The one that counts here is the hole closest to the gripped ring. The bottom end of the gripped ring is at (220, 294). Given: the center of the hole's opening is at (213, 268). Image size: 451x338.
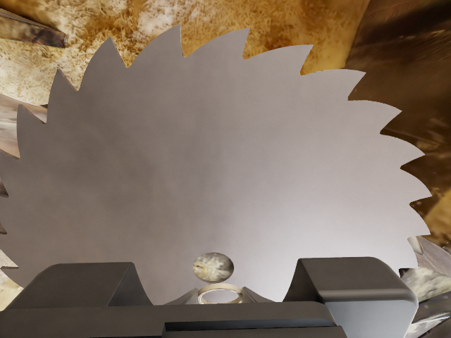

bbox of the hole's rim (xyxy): [192, 252, 233, 283]
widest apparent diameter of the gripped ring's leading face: 46 px
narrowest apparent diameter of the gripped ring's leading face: 21 px
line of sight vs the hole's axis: 46.9°
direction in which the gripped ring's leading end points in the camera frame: [-0.03, -0.60, 0.80]
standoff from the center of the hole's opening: 19 mm
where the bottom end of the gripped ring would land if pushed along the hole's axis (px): (220, 270)
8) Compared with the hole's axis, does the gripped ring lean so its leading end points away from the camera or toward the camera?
toward
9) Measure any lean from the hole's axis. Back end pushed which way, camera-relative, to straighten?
Toward the camera.
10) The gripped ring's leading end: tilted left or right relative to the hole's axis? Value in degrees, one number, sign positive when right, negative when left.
-0.8
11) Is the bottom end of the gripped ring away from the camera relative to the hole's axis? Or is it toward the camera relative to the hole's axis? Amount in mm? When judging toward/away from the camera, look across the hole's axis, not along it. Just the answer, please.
2 mm away
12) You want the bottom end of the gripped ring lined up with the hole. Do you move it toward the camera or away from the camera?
toward
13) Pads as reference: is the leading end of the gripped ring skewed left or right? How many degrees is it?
Unclear from this view: probably between 16.0° left and 29.0° right. I'd look again from closer, or from another side.
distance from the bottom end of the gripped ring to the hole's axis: 6 mm
